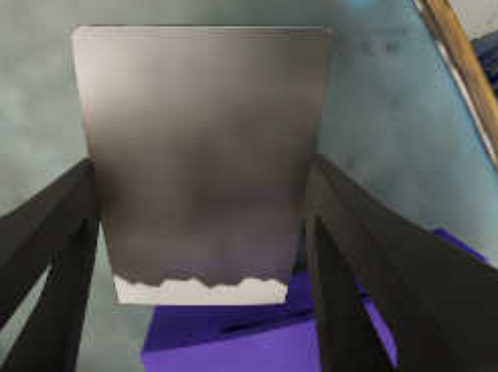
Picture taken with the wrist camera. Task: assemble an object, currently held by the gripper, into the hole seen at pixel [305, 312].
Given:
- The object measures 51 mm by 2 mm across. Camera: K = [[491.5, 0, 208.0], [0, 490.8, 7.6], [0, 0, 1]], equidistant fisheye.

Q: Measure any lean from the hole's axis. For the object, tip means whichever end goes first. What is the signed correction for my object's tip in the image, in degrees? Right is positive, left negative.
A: 11°
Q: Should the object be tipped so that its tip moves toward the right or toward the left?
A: Its tip should move toward the right.
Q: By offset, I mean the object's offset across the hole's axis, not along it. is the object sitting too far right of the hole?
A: no
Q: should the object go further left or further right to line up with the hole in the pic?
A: further right
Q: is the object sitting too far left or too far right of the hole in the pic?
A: too far left
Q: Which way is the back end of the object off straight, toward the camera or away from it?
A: Toward the camera, by 33°.
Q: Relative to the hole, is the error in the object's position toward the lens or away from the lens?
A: Away from the lens
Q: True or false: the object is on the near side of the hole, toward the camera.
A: False
